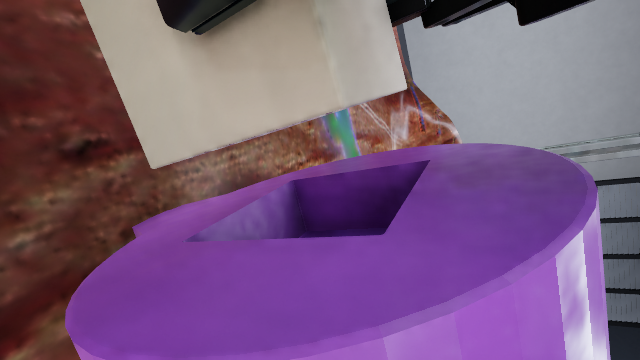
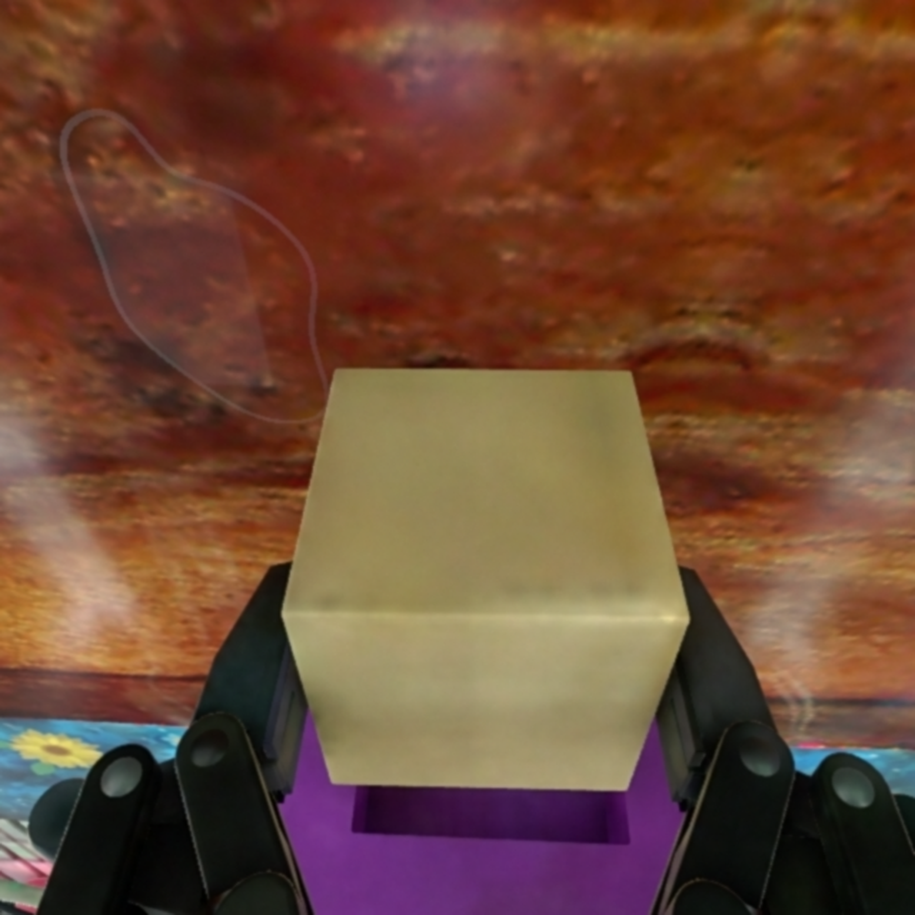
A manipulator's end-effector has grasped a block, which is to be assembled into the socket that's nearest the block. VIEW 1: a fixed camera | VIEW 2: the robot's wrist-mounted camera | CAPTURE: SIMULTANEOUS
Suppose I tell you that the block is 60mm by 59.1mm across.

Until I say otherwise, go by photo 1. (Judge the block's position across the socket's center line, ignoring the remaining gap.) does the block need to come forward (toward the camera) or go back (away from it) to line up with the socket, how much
back, 3.3 mm
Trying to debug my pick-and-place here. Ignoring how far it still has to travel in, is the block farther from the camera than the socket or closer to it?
Closer
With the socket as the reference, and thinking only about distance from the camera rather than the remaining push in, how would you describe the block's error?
Closer to the camera than the target
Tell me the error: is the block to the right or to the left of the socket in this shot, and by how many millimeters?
To the left, 2.0 millimeters
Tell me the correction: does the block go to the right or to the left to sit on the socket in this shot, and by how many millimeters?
To the right, 2.0 millimeters
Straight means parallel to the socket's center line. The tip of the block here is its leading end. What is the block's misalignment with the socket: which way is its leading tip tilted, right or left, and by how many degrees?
Right, 3.1 degrees
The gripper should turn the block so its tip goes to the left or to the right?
So the tip goes to the left.
